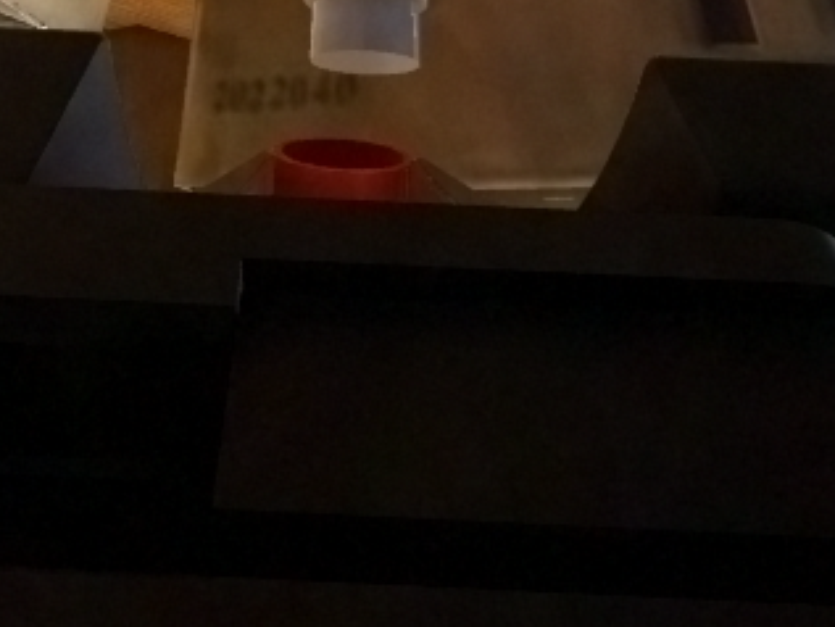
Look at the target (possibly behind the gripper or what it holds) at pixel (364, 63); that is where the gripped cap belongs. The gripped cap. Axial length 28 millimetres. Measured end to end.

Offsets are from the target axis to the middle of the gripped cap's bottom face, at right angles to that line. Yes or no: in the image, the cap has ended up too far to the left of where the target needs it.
Yes

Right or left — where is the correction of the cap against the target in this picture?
Right

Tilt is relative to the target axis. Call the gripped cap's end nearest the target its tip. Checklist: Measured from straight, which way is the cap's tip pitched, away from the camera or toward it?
The tip is pitched 18° toward the camera.
